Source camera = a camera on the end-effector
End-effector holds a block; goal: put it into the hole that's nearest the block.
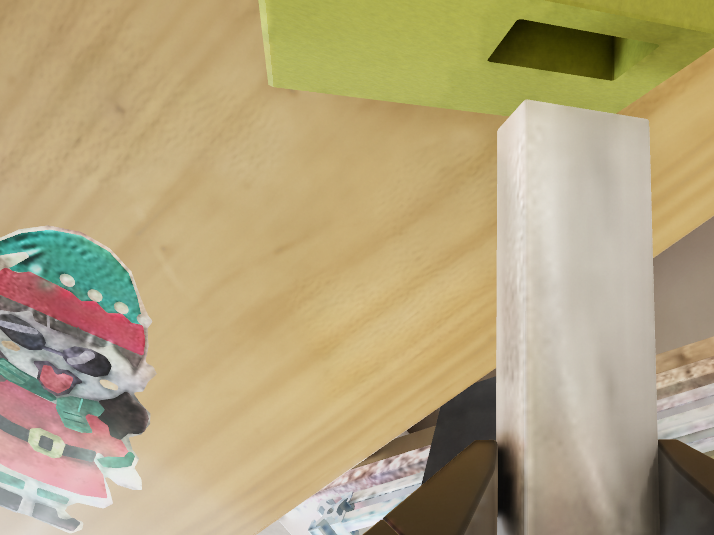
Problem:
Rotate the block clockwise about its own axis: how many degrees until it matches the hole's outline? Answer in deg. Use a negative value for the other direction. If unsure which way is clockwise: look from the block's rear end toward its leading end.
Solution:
0
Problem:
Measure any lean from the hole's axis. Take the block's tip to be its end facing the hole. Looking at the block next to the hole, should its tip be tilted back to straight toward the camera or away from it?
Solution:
Its tip should be tilted back toward the camera.
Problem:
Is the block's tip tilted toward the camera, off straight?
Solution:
No.
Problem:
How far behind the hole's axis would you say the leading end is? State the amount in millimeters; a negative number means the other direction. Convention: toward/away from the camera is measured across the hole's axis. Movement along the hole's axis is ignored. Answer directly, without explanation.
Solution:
2.6
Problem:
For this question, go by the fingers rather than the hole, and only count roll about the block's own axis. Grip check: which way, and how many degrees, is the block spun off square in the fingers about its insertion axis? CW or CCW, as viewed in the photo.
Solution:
CW 20°
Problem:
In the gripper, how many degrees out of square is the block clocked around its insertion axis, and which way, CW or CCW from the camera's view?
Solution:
20° CW
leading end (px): (571, 123)
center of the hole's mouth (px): (571, 53)
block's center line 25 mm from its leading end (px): (573, 256)
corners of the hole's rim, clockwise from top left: (517, 18), (661, 44), (614, 81), (486, 61)
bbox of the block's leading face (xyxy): [496, 97, 650, 145]
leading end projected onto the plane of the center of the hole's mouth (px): (571, 59)
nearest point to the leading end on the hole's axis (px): (571, 118)
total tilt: 4 degrees
